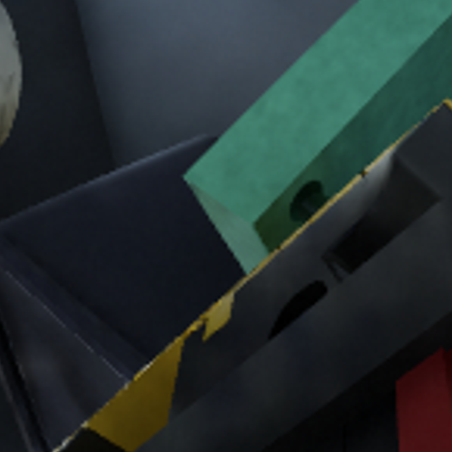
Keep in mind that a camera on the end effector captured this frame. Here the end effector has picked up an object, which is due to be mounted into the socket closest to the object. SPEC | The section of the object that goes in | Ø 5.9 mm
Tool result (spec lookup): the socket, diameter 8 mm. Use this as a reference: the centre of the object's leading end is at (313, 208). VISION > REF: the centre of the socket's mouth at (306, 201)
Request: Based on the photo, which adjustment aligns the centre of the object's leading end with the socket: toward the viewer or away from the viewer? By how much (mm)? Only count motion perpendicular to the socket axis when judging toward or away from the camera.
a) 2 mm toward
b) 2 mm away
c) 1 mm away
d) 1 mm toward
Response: a

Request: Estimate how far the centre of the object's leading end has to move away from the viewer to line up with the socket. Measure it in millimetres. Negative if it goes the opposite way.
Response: -2

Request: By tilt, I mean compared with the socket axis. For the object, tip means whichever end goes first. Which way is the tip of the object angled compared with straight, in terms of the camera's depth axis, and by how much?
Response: Away from the camera, 10°

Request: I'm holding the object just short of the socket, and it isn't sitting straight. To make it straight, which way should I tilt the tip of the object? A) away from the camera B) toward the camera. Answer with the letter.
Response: B
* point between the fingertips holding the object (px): (355, 232)
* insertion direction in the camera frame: [-0.72, -0.50, 0.48]
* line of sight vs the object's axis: 50°
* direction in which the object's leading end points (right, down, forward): [-0.63, -0.46, 0.63]

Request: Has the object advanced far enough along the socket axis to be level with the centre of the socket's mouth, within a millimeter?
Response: yes
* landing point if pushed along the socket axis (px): (309, 206)
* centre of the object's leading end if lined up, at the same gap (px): (309, 203)
